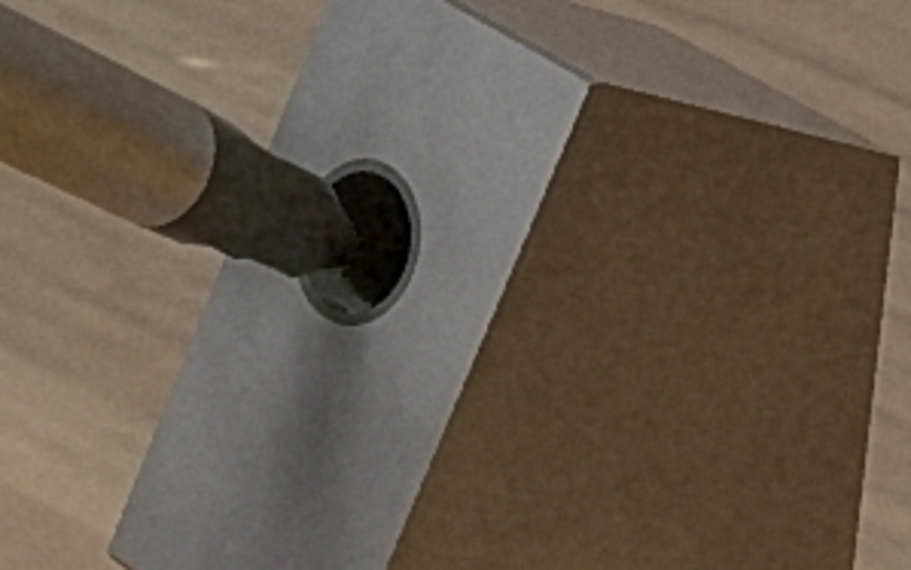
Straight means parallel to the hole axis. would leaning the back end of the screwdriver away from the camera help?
yes

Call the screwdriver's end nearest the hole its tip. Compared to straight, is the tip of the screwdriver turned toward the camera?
No

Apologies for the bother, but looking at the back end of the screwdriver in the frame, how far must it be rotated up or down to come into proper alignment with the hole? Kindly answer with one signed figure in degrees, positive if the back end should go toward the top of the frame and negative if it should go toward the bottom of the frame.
-9°

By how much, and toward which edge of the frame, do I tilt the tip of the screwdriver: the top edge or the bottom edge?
9° toward the top edge
